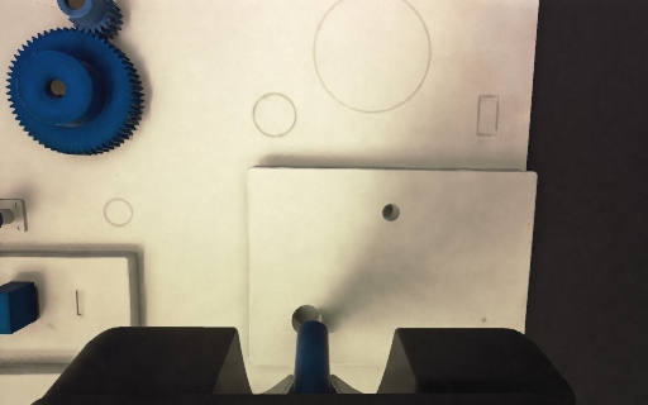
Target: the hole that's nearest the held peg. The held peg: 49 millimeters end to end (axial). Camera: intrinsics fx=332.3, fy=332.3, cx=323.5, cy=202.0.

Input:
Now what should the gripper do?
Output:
Tilt the held peg's back end 14° toward the camera, pivoting on its leading end. Shift the held peg 4 mm left and 4 mm toward the camera. Then guide it straight in.

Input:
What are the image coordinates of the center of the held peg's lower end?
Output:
[312, 332]

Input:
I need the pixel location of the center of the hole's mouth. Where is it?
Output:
[306, 320]

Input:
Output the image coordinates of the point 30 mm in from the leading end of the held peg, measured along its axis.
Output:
[311, 380]

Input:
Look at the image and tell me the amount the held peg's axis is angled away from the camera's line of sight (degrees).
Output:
41°

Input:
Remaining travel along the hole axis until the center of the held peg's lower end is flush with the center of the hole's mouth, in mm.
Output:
5 mm

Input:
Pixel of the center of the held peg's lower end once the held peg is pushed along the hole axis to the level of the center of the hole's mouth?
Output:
[312, 327]
